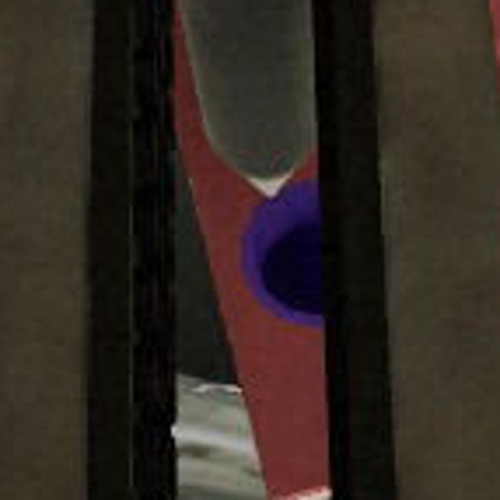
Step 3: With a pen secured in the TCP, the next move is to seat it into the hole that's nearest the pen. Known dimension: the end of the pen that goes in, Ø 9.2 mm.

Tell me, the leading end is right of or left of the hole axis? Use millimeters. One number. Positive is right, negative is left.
-3.5
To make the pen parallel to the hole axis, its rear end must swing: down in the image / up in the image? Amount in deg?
9 degrees down
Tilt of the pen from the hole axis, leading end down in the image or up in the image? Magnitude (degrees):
9 degrees down
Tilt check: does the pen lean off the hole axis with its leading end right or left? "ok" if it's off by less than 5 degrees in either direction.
ok
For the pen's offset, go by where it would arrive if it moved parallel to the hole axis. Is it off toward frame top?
Yes
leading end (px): (270, 192)
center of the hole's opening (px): (313, 252)
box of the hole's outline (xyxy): [254, 191, 373, 314]
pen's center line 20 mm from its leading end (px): (262, 116)
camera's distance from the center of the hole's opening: 22.2 cm
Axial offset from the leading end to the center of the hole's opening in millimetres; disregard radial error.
Hard to tell when looking along the axis: probably 0 to 13 mm. A look from the side would settle it.
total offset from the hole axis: 5.5 mm
